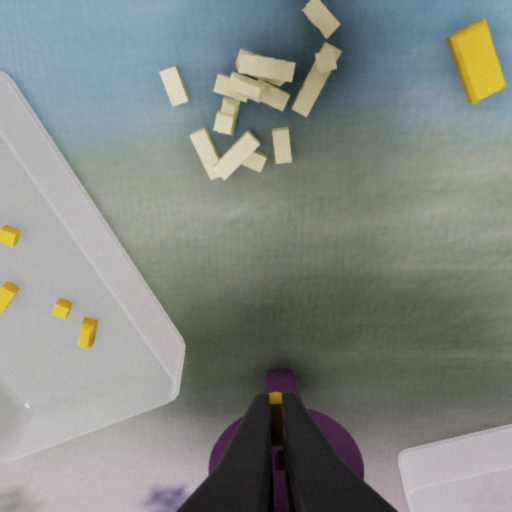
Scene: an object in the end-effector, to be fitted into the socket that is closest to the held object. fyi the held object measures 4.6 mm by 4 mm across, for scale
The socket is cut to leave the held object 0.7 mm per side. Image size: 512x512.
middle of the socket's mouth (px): (285, 460)
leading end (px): (277, 437)
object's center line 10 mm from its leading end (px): (275, 403)
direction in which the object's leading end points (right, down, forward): [0.05, 0.90, 0.42]
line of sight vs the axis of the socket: 41 degrees
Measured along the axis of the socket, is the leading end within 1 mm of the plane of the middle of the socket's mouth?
no
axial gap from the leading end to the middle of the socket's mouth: 13 mm
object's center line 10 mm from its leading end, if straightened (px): (275, 404)
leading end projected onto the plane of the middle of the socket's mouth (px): (278, 477)
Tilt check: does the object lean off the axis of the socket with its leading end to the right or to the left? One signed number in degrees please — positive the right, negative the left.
0
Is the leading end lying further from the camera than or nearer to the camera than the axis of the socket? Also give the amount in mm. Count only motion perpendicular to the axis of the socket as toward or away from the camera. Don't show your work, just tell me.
nearer, 5 mm
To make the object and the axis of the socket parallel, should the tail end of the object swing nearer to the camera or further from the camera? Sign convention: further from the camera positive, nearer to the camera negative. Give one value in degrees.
-1
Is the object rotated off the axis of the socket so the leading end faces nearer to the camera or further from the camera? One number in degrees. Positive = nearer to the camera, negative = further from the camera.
1
